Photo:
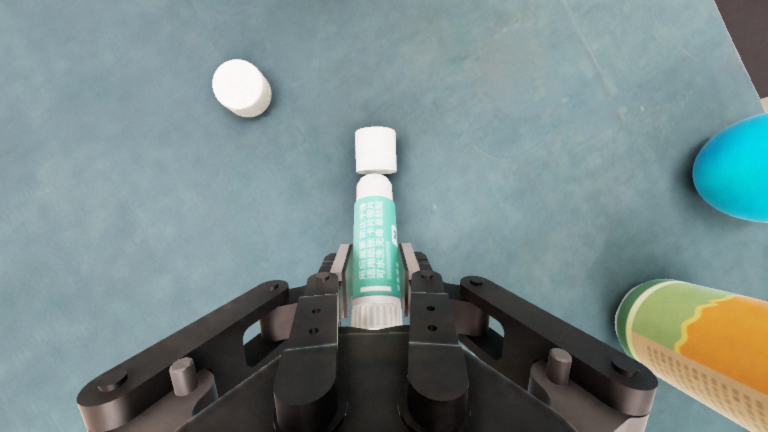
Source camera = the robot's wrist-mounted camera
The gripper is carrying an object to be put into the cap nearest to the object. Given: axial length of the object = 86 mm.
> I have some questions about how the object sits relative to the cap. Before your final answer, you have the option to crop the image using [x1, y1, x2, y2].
[290, 160, 460, 330]
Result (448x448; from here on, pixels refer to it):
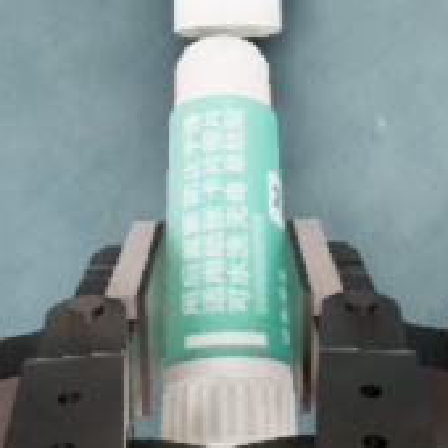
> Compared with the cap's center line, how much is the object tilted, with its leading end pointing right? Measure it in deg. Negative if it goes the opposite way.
+0.3
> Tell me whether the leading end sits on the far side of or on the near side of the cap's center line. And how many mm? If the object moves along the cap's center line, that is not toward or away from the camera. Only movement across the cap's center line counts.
Can't tell exactly from this view: probably between 12 mm to the near side and 9 mm to the far side. I'd look again from closer, or from another side.
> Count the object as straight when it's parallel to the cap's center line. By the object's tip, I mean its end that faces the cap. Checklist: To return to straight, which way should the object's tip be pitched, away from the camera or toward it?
The tip should be pitched 29.5° toward the camera.
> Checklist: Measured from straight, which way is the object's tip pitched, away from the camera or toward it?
The tip is pitched 29.5° away from the camera.
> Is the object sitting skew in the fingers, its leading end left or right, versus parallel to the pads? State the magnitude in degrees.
0.5° left
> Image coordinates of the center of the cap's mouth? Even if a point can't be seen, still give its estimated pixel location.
(227, 32)
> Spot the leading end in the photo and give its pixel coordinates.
(222, 59)
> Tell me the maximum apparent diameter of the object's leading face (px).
79
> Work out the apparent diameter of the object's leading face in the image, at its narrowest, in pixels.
45
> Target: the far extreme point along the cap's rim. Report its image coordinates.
(227, 37)
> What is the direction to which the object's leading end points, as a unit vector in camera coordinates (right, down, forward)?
[-0.03, -0.88, 0.47]
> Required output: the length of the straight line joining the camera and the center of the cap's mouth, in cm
18.1 cm
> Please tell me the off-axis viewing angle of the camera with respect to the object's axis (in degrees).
55.2
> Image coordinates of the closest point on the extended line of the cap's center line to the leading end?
(228, 60)
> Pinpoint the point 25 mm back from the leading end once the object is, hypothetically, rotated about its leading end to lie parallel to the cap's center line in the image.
(225, 166)
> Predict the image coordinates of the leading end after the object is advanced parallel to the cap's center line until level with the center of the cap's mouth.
(221, 31)
